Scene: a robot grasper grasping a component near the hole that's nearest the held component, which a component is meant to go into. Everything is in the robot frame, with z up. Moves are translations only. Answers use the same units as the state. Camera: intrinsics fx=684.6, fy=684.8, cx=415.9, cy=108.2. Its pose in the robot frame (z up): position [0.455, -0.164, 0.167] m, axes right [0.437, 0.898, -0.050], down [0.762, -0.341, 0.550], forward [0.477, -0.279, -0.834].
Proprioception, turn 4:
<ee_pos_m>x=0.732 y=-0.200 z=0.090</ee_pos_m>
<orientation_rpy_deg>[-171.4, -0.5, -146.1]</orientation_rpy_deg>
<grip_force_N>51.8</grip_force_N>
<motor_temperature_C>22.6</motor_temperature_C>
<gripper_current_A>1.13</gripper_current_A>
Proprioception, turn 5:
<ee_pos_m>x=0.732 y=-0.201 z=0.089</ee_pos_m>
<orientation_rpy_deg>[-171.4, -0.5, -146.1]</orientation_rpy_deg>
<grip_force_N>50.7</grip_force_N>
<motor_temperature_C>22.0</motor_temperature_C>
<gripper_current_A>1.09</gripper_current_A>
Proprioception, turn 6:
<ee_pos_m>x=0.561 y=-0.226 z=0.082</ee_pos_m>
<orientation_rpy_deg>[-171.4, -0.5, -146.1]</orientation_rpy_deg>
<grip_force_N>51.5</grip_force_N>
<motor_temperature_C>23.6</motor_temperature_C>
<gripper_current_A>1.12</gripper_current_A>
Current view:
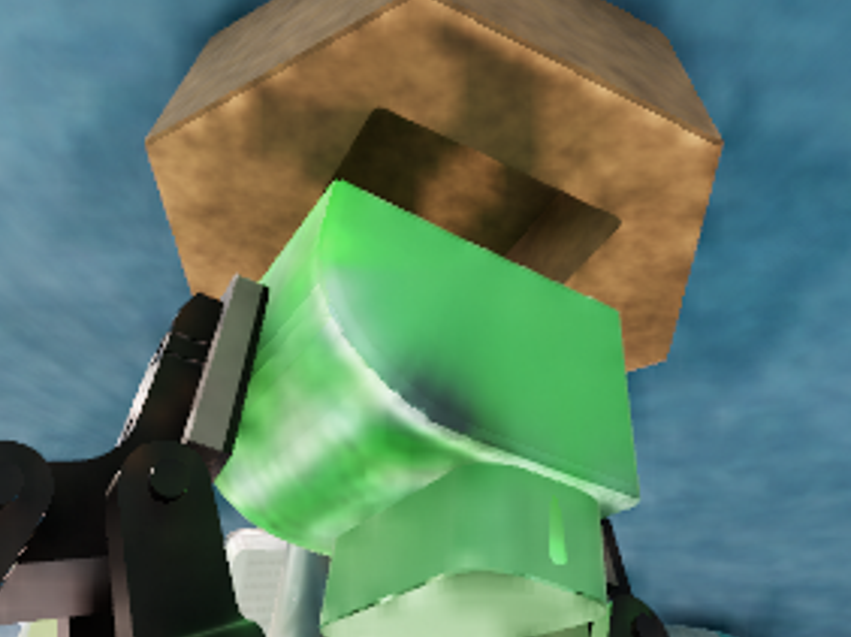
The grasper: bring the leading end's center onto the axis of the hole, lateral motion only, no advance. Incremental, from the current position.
x=0.006 y=0.004 z=0.000
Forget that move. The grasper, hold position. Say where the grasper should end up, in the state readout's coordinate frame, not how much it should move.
x=0.561 y=-0.226 z=0.082
